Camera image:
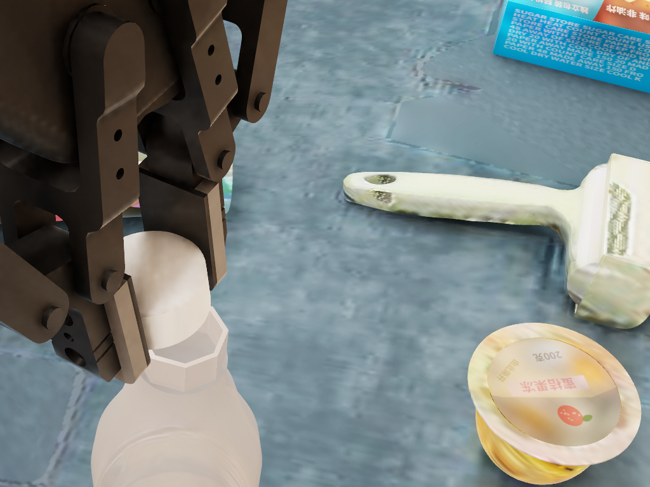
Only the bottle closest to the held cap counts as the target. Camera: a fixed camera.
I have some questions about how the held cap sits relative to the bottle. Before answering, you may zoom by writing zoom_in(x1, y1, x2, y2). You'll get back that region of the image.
zoom_in(0, 210, 240, 450)
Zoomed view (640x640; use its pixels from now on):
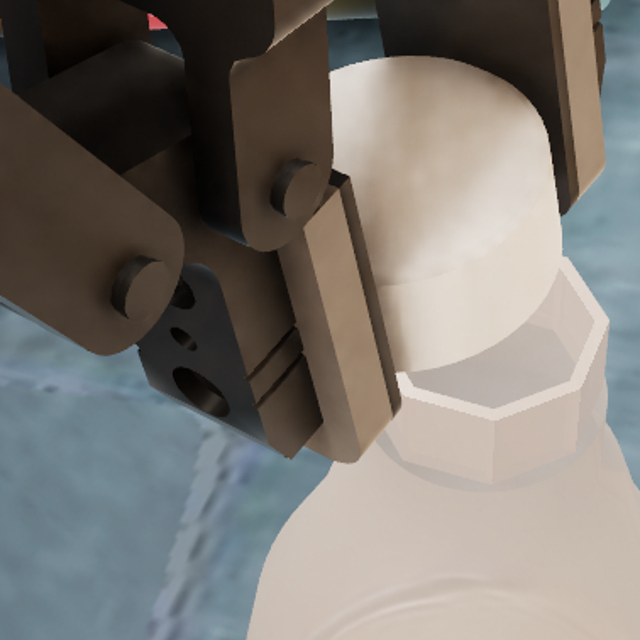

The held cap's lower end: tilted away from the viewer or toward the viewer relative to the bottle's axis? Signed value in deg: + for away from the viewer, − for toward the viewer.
1

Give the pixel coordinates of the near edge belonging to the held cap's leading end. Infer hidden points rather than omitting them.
[405, 372]

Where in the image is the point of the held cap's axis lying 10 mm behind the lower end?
[397, 186]

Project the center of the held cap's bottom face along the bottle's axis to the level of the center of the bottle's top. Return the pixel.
[410, 319]

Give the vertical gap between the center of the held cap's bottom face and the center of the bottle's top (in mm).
10.4 mm

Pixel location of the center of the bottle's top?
[487, 324]

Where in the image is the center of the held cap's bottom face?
[411, 253]

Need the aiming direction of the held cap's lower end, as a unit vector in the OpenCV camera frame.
[0.01, 0.70, 0.72]

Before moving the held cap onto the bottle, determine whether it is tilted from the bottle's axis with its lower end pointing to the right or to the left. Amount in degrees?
Right, 8°

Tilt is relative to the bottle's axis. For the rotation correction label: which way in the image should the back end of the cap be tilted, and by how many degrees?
Right, 8°
